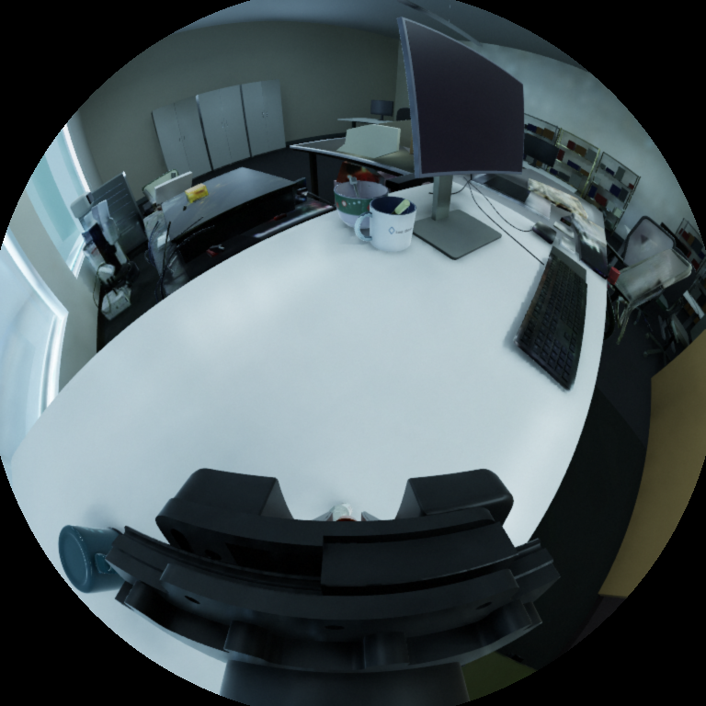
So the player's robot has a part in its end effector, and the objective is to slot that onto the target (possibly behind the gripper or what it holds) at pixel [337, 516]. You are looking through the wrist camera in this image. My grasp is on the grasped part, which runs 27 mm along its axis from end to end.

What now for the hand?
Tilt the part's rear end 3° right and 8° up in the image, pivoting on its leading end. Shift the part 7.5 mm left and 4.6 mm up in the image. Then slide it straight on.
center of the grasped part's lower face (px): x=347, y=525
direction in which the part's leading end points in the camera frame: [0.04, 0.43, 0.90]
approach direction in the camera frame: [-0.01, 0.55, 0.84]
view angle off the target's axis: 5°

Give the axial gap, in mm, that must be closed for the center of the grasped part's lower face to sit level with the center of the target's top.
Unclear when looking along the axis: roughly 21 to 42 mm. A side view would help.
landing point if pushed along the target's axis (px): x=347, y=521
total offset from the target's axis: 8.8 mm
